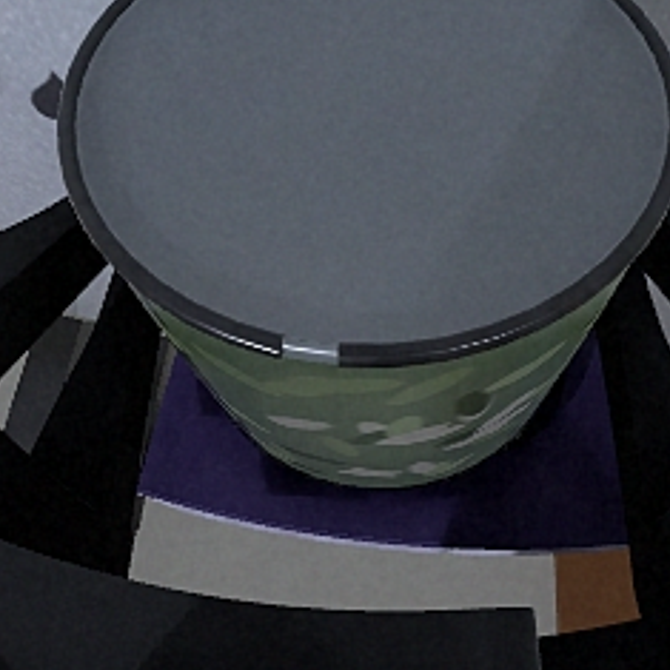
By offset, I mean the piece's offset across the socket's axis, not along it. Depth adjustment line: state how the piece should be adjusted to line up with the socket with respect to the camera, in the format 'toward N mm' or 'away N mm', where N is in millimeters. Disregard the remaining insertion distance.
away 6.3 mm
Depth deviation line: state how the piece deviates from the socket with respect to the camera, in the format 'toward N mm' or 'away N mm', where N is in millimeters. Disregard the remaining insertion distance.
toward 6.3 mm
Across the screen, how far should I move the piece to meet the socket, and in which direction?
10.1 mm to the right
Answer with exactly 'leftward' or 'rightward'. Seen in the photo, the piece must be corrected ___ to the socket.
rightward
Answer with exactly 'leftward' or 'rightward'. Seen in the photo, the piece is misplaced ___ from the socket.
leftward
